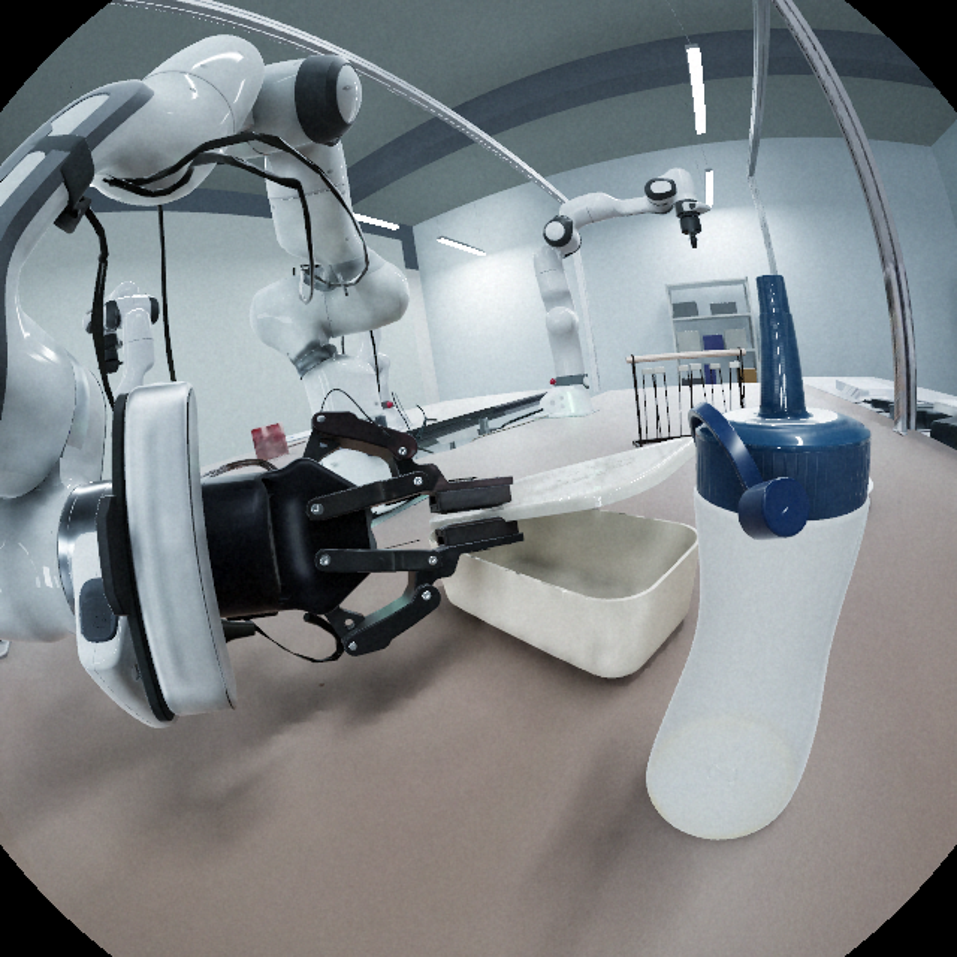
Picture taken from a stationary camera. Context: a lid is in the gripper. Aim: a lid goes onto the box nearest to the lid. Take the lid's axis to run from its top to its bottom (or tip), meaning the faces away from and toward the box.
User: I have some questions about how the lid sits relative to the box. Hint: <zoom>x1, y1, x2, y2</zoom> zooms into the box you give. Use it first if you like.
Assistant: <zoom>330, 280, 840, 790</zoom>
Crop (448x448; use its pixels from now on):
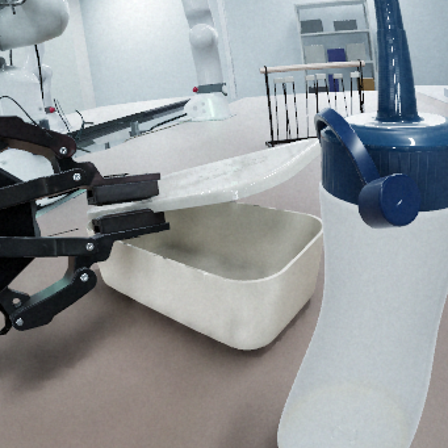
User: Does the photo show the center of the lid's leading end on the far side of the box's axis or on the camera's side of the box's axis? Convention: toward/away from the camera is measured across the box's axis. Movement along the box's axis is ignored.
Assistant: far side
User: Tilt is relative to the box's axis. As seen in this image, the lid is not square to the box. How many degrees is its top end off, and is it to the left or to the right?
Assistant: 12 degrees, to the left
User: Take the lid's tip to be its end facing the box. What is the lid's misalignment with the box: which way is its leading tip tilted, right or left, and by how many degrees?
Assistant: Right, 12 degrees
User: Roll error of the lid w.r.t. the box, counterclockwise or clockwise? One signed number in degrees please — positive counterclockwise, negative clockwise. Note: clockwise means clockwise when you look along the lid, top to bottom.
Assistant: 3
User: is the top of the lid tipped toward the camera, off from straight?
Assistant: no
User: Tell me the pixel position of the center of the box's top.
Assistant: [195, 223]
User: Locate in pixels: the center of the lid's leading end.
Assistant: [197, 185]
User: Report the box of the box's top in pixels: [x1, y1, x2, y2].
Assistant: [87, 192, 325, 282]
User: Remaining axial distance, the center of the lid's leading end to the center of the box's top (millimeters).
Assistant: 29.2 mm
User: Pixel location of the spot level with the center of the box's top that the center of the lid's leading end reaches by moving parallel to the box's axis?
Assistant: [201, 219]
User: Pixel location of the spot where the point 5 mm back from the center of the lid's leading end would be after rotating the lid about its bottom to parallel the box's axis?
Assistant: [197, 179]
